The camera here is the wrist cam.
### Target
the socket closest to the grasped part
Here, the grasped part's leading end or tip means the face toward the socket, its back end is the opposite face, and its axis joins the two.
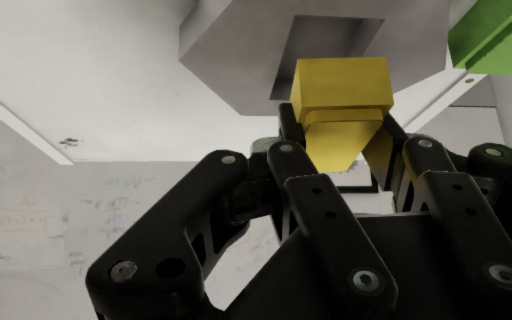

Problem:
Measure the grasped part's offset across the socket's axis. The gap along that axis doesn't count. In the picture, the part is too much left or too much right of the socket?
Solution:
Too much right
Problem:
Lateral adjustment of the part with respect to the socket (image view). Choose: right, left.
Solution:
Left
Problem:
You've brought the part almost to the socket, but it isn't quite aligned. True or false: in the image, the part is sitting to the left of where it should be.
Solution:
False
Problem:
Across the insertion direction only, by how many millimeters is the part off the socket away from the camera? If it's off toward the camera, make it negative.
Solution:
-6 mm
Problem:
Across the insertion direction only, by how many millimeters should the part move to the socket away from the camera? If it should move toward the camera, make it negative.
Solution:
+6 mm
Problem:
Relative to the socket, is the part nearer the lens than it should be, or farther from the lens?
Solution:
Nearer
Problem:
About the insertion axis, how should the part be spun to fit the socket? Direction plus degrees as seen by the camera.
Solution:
CW 6°
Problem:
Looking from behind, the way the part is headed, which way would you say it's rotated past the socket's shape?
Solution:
Counterclockwise.
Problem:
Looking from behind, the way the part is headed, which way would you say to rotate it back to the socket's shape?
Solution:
Clockwise.
